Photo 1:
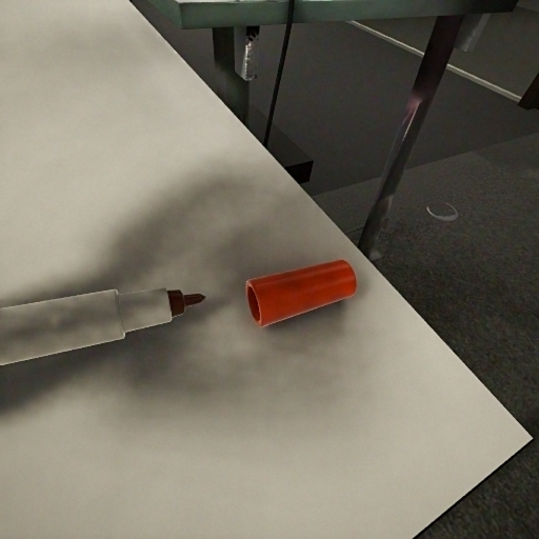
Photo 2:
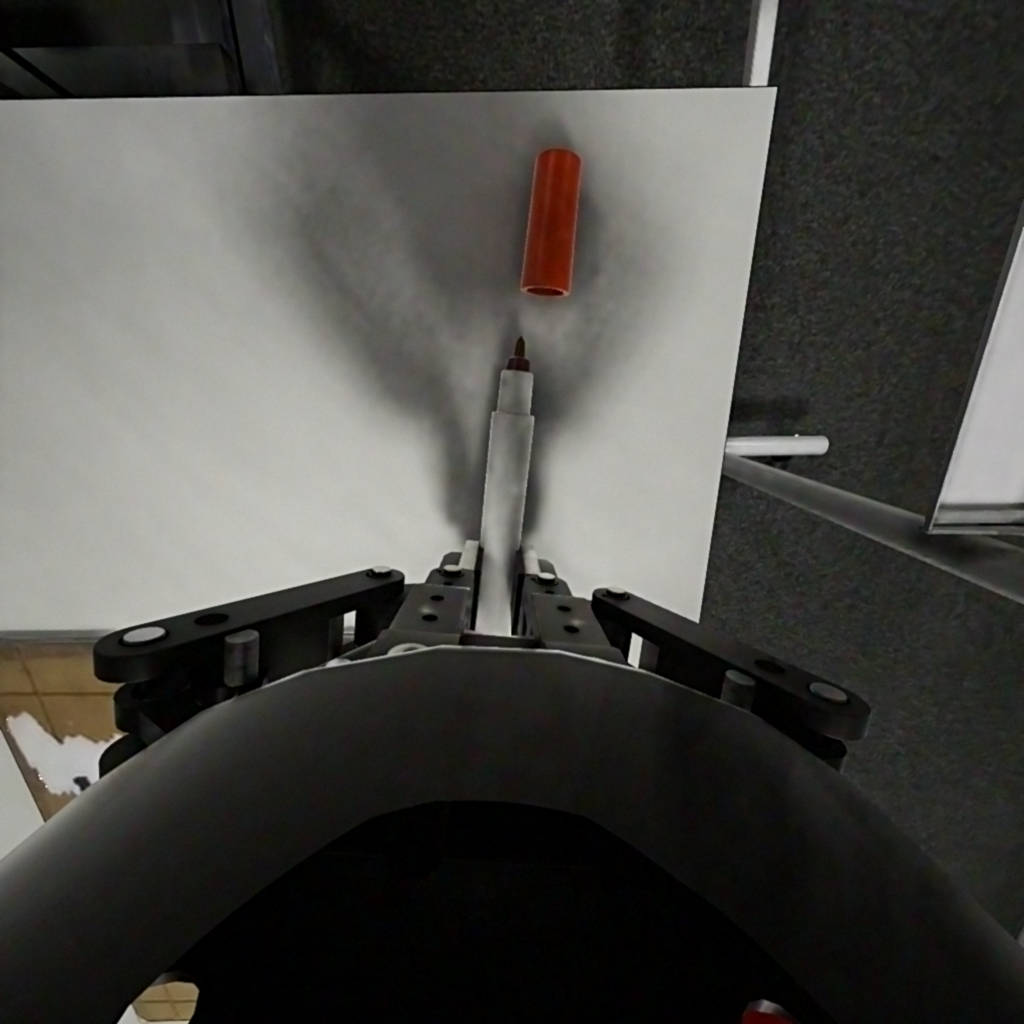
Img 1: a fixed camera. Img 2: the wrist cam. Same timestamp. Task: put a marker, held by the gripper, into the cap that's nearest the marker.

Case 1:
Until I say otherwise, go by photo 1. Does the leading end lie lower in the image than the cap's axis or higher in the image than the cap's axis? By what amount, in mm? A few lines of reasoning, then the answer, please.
Leading end at (206, 296), cap at (253, 303)
Gap along the axis ≈ 14.1 mm
Pushed straight in, it lands at (247, 286)
Its miss has a component of 18.6 px toward the top of the picture
Scale that way ≈ 2.96 px/mm
Offset = 18.6 / 2.96 = 6.3 mm
Final answer: 6.3 mm higher
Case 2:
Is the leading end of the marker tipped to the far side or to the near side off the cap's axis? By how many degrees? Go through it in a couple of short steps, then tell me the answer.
Leading end at (206, 296)
50 mm back along its center line: (26, 331)
If it were straight, that would be at (33, 342)
The difference has a component of 5.8 px to the near side
At about 1.63 px/mm, that's 5.8 / 1.63 = 3.6 mm
Its tail end leans asin(3.6 / 50) = 4° that way, so its leading end points to the far side
Final answer: 4° to the far side
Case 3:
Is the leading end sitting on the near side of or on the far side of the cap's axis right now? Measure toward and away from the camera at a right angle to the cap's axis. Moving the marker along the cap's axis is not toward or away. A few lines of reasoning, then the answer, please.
Photo 1: leading end at (206, 296), cap at (253, 303)
Photo 2: leading end at (521, 335), cap at (545, 292)
Let g be the gap along the axis, d the offset away from photo 1's camera, and s the offset downward in photo 1
s ≈ -6.3 mm
In photo 1 it looks 14.2 mm out along the axis: 0.98 g + 0.22 d + 0.01 s = 14.2
In photo 2 it looks -6.4 mm across the axis (right is positive): -0.6 d + 0.8 s = -6.4
Solving: g = 14.0 mm, d = 2.3 mm
Final answer: far side
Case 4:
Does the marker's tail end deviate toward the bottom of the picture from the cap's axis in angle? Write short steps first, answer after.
Leading end at (206, 296)
50 mm back along its center line: (26, 331)
If it were straight, that would be at (33, 342)
The difference has a component of 11.4 px toward the top of the picture
At about 3.58 px/mm, that's 11.4 / 3.58 = 3.2 mm
Its tail end leans asin(3.2 / 50) = 4° that way, so its leading end points toward the bottom of the picture
Final answer: no
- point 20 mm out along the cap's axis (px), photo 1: (193, 320)
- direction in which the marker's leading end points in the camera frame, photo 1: [0.92, -0.16, 0.36]
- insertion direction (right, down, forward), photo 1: [0.93, -0.23, 0.29]
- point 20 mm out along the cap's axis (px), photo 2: (538, 356)
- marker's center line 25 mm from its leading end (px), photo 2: (513, 410)
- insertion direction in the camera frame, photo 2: [0.09, -0.95, -0.31]
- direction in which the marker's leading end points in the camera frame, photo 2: [0.10, -0.97, -0.21]
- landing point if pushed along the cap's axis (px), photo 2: (525, 288)
